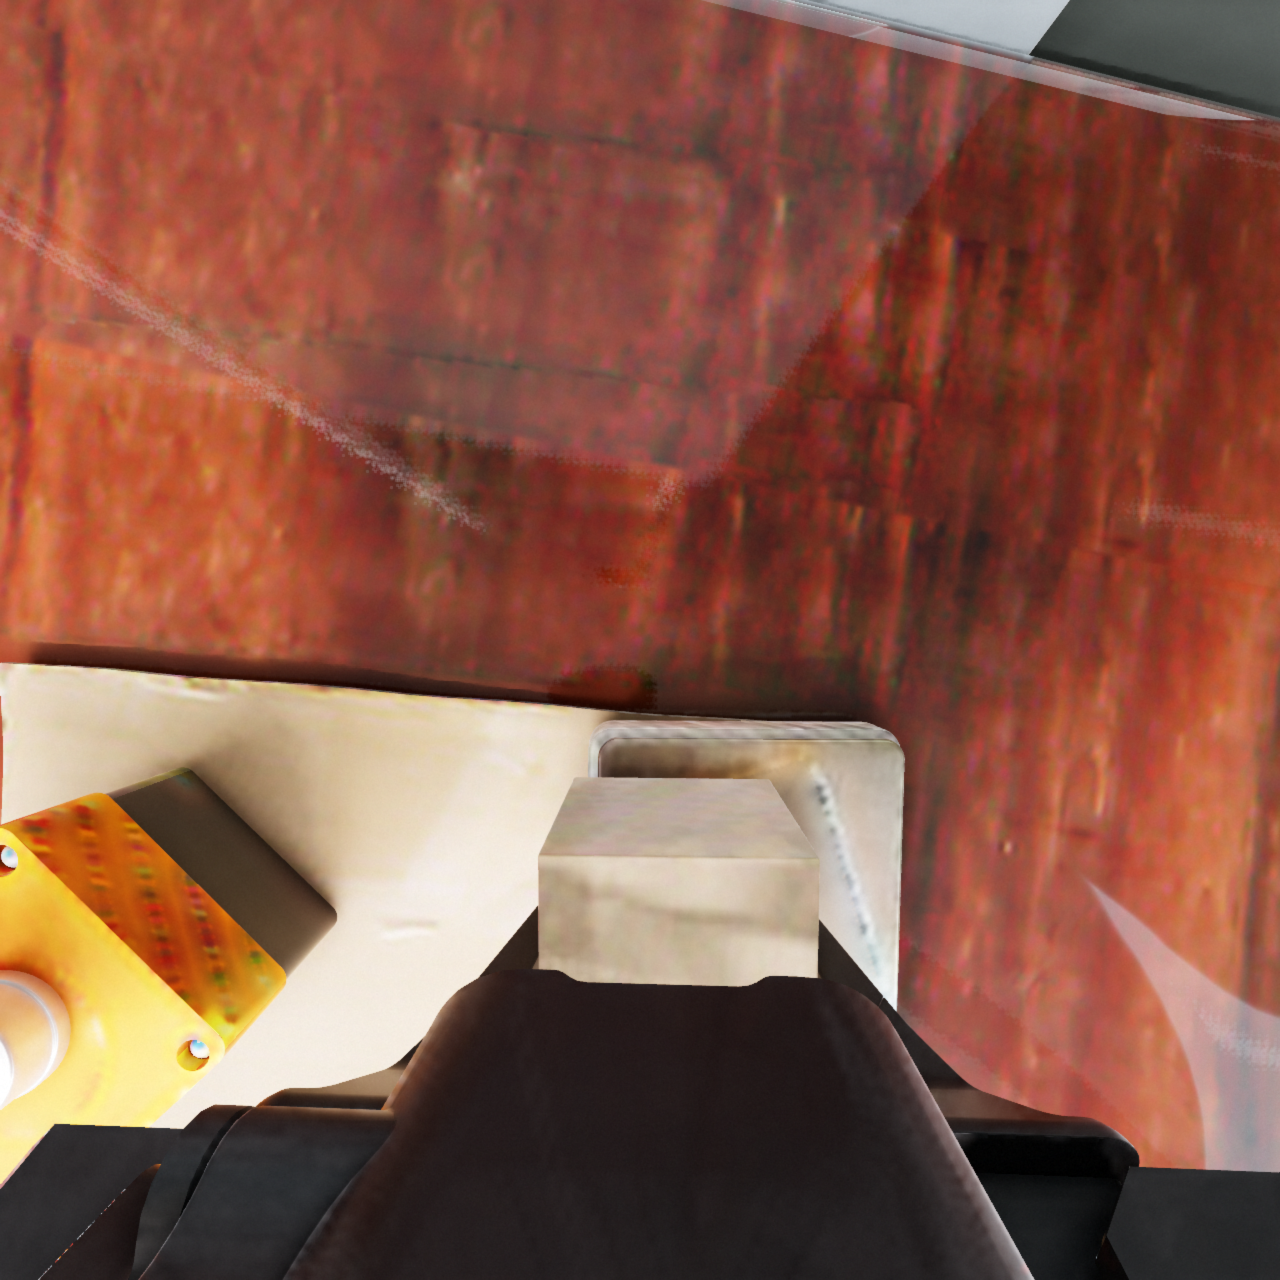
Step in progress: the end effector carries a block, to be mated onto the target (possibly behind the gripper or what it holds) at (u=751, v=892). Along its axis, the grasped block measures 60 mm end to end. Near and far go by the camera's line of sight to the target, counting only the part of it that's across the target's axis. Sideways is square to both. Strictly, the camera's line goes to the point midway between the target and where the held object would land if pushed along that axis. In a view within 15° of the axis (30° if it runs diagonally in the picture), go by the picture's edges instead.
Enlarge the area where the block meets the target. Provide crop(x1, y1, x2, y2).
crop(150, 490, 940, 1280)
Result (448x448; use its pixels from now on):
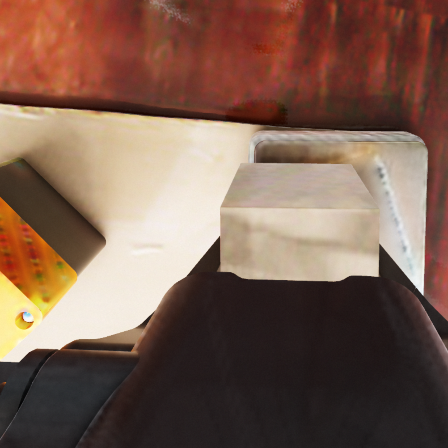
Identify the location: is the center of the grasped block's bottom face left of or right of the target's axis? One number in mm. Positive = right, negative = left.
-21.4
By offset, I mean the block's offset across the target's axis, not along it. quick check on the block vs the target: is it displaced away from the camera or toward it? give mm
toward the camera, 20.1 mm
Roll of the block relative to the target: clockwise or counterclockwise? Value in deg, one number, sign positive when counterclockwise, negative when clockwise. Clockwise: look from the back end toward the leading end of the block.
+1
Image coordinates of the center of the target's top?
(340, 228)
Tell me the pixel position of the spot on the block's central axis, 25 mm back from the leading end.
(296, 240)
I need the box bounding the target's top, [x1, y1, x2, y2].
[251, 140, 429, 315]
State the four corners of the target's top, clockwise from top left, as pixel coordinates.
(253, 140), (429, 141), (424, 312), (251, 315)
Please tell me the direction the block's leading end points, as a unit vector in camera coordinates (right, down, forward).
[0.03, -0.06, 1.00]
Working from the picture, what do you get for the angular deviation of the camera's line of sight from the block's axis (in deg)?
24 degrees
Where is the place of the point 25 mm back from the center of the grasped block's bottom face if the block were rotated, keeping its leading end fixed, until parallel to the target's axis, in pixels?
(300, 238)
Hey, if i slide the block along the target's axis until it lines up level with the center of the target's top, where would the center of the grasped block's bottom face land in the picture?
(293, 210)
